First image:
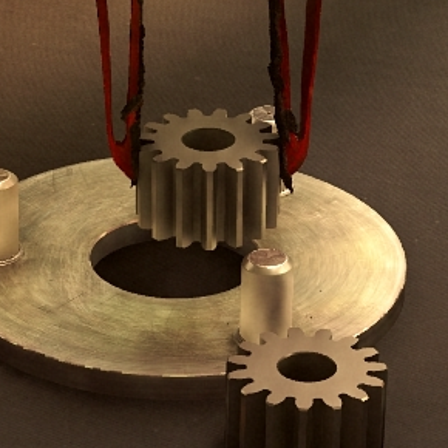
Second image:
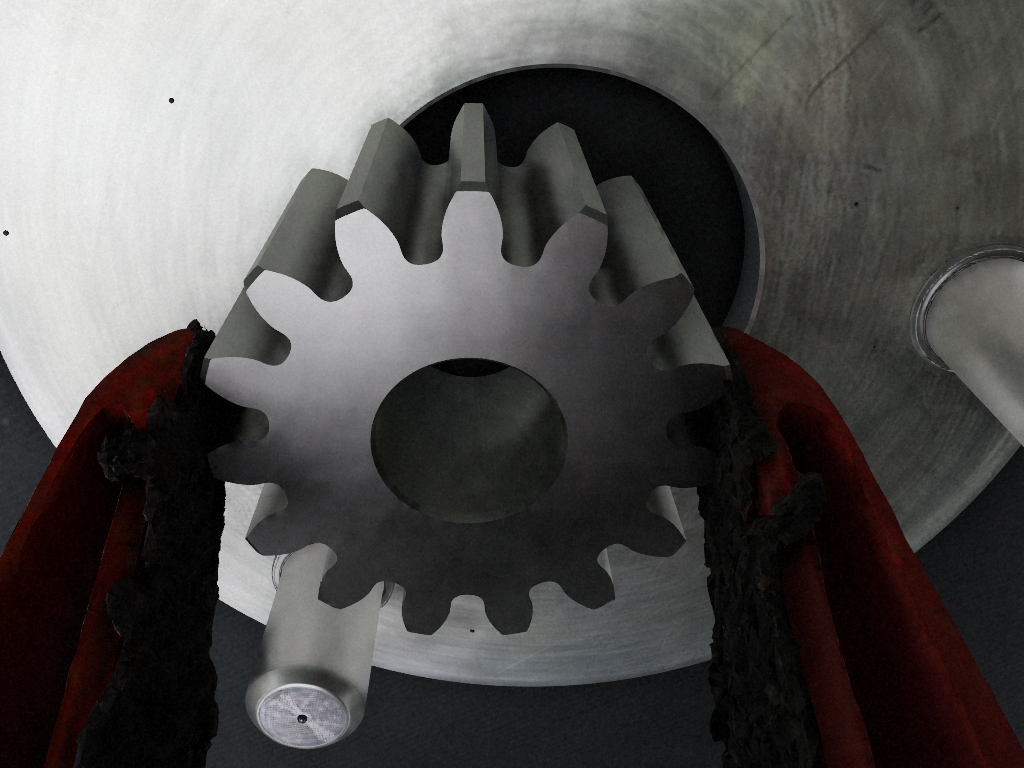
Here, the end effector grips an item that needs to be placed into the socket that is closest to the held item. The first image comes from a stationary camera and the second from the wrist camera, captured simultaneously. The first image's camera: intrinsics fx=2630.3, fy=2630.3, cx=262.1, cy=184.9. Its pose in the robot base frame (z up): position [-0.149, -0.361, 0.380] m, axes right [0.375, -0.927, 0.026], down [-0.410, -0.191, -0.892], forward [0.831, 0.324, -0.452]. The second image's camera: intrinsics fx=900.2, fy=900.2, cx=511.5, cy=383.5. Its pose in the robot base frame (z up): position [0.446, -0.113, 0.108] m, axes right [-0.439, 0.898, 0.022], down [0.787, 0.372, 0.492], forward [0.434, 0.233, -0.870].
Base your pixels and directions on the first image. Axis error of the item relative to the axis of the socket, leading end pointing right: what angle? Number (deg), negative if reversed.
1

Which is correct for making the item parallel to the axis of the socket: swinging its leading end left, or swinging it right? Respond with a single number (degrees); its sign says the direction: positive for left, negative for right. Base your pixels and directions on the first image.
1

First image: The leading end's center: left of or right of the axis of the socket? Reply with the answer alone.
right

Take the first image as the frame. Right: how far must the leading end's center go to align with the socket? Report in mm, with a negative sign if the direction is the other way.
-9.4

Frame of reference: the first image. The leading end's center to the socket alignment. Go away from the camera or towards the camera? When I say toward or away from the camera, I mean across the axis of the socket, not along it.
away

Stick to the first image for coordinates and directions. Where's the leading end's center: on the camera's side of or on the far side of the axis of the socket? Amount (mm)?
3.4 mm to the camera's side

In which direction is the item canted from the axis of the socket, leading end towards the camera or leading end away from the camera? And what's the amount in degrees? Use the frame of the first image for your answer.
0°
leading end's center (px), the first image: (208, 216)
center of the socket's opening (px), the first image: (175, 256)
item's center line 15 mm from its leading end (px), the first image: (208, 170)
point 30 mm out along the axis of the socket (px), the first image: (176, 165)
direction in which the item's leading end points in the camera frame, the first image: [-0.01, 0.89, 0.45]
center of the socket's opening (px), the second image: (550, 287)
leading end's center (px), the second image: (471, 311)
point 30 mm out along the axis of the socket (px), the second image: (570, 417)
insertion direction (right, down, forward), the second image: [-0.02, -0.49, 0.87]
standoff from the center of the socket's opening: 15.1 mm
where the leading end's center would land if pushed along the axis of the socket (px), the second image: (473, 257)
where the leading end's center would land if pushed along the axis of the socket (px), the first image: (207, 261)

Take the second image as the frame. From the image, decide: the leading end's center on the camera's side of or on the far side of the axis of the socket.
camera's side
